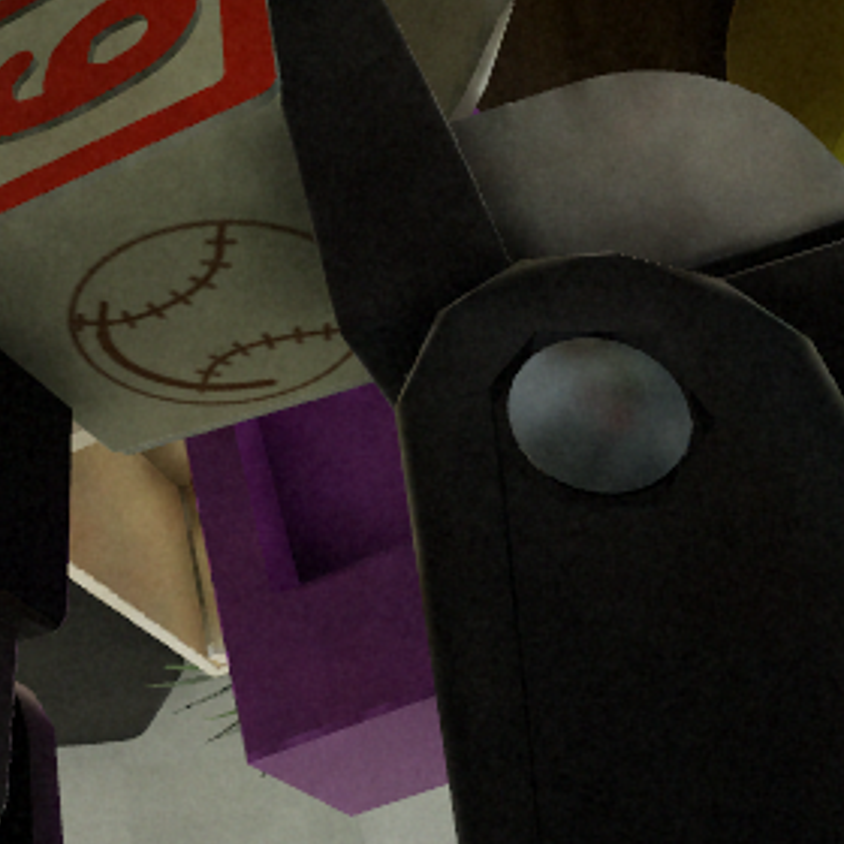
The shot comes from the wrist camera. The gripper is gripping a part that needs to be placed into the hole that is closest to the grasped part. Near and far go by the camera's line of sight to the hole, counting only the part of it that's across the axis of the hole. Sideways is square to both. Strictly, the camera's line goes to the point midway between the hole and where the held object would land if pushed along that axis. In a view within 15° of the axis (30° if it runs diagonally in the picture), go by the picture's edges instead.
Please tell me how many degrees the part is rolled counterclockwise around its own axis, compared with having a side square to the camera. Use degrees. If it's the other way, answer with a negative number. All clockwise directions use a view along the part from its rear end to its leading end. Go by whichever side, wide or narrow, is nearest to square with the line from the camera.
-25
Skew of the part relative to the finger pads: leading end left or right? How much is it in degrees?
right, 2 degrees
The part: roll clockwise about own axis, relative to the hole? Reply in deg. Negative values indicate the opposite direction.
10
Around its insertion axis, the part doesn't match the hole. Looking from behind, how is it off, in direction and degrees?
Clockwise by 10°
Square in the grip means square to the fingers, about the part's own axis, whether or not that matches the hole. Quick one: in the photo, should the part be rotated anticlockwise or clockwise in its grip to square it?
It should be rotated anticlockwise in its grip.
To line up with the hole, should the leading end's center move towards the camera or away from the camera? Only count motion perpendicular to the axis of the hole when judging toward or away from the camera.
away
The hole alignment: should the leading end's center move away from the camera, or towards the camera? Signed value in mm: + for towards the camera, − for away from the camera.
-8.9
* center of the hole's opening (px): (360, 403)
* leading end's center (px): (257, 269)
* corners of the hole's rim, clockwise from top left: (213, 354), (432, 245), (569, 474), (273, 596)
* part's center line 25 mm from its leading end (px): (108, 89)
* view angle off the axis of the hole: 33 degrees
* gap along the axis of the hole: 39.9 mm
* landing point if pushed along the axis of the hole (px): (405, 455)
